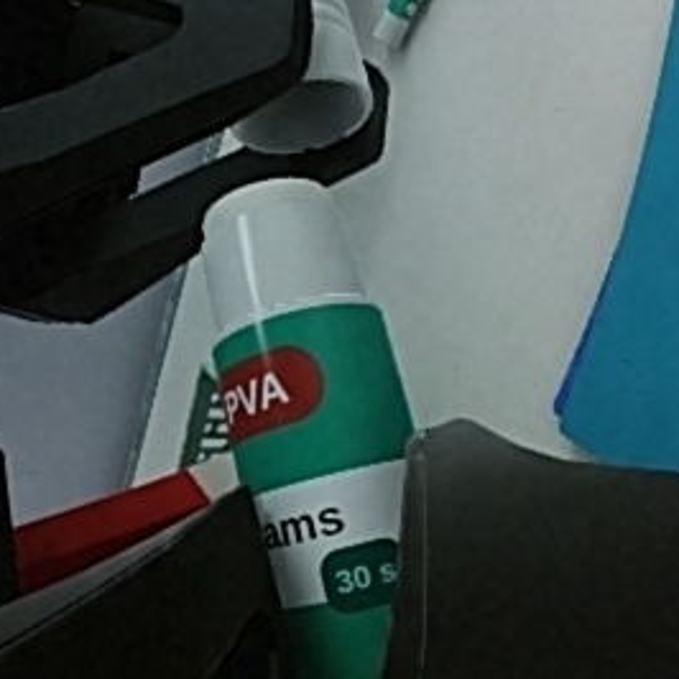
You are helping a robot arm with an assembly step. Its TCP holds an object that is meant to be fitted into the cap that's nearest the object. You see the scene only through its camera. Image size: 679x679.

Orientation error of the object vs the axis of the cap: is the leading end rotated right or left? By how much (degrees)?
Left, 3.6°
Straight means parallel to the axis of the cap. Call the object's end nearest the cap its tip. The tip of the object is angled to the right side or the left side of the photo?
It is angled to the left side.
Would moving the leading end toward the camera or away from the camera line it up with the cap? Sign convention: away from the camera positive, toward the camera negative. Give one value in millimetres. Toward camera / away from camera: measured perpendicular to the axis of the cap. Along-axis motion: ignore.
6.1
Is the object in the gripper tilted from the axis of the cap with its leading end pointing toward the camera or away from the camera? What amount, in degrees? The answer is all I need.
Away, 1.0°
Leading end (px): (266, 209)
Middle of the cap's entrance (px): (302, 117)
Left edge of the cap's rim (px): (237, 130)
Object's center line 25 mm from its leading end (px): (316, 412)
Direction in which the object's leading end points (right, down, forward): [-0.21, -0.88, 0.43]
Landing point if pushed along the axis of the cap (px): (247, 103)
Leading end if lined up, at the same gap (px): (324, 218)
